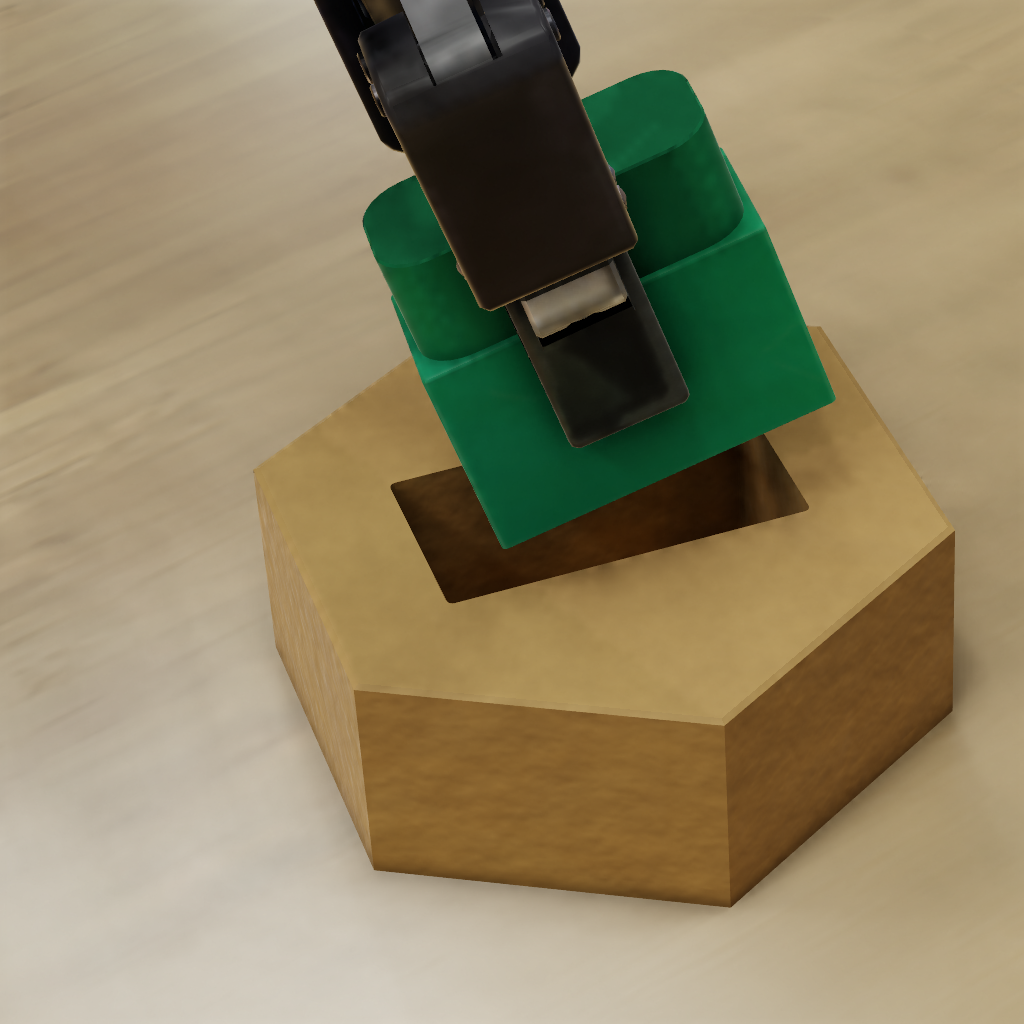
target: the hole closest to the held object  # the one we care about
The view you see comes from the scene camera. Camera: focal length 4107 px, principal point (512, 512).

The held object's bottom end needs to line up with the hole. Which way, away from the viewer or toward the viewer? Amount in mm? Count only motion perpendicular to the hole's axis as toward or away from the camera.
toward, 0.9 mm

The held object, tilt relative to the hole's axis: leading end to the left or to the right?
right

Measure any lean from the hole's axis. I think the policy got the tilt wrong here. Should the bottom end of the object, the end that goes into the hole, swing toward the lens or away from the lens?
away

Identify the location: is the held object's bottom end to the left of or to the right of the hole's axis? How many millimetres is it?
right, 9.6 mm

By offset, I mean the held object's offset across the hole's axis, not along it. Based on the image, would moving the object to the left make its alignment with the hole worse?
No

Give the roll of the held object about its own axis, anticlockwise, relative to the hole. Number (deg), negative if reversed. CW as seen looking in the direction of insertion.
-5

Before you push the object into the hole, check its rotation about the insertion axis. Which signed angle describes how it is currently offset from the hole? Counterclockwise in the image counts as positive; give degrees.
-5°
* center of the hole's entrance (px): (598, 496)
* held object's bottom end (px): (649, 430)
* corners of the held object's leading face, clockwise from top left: (468, 459), (790, 314), (837, 401), (503, 551)
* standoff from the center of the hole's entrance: 13.5 mm
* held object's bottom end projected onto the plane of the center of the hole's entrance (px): (652, 490)
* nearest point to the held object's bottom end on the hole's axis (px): (594, 437)
